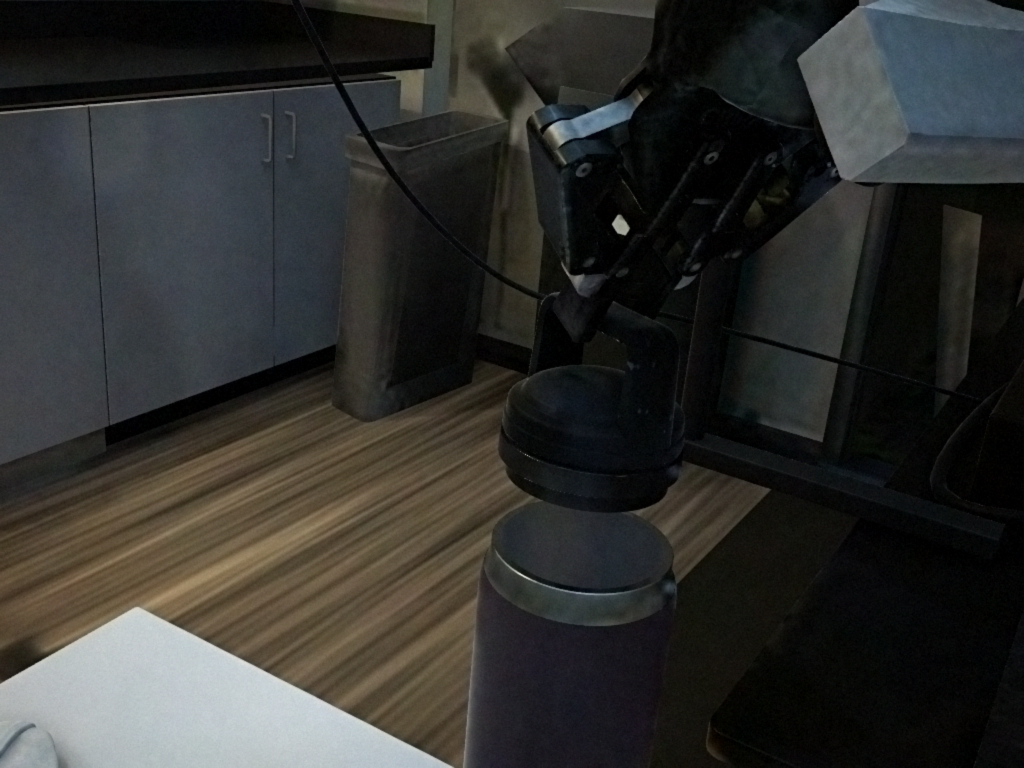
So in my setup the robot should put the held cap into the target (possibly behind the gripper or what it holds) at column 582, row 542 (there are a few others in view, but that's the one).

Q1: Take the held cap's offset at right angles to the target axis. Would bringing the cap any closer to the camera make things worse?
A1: No

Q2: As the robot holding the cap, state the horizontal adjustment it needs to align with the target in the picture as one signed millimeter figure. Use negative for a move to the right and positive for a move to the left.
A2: -1.9 mm

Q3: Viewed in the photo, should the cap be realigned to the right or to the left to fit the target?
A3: Right

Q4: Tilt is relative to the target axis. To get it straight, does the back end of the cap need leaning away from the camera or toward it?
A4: Toward the camera

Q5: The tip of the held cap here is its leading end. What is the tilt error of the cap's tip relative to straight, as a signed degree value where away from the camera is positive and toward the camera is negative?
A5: -2.3°
